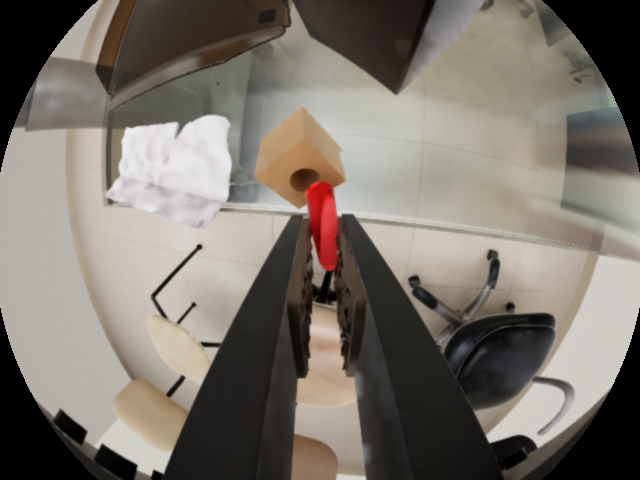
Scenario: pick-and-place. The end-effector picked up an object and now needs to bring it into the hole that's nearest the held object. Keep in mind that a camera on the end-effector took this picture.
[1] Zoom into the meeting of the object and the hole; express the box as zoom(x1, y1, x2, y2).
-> zoom(220, 130, 380, 290)
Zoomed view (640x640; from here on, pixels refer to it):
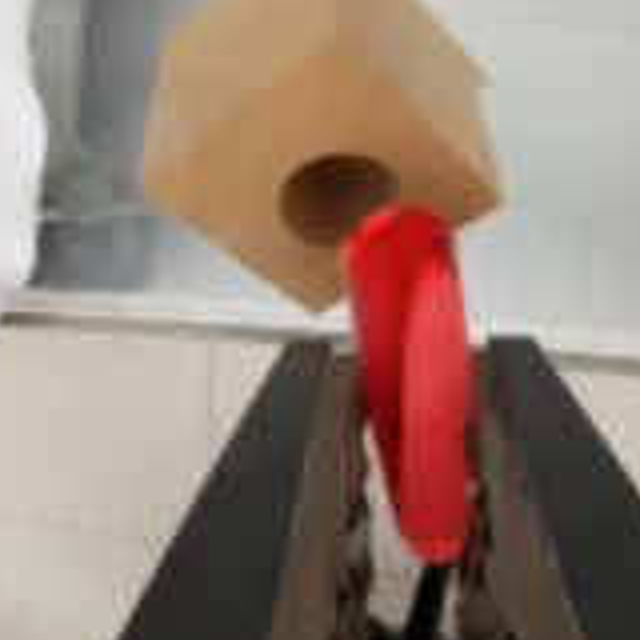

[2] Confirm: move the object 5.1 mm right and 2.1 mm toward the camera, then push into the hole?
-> Not yet. That move goes the wrong way. Shift the object 5.1 mm left and 2.1 mm toward the camera. Then guide it straight in.

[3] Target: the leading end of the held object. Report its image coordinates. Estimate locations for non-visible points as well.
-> [399, 251]

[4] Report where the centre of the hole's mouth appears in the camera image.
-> [341, 203]

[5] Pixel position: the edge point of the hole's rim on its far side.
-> [347, 248]

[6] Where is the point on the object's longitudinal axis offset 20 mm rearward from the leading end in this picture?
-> [421, 420]

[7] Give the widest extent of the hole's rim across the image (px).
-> 127

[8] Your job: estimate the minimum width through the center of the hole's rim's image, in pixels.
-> 95

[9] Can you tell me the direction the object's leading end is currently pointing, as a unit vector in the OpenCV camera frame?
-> [-0.09, -0.82, 0.57]

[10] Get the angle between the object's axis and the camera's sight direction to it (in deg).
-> 43

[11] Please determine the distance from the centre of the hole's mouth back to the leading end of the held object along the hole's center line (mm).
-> 5.3

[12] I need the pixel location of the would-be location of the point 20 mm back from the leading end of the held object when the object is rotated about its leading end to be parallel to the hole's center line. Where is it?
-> [418, 422]

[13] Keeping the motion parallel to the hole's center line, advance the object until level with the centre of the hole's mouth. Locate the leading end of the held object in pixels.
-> [394, 215]

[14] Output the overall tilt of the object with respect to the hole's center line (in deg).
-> 1
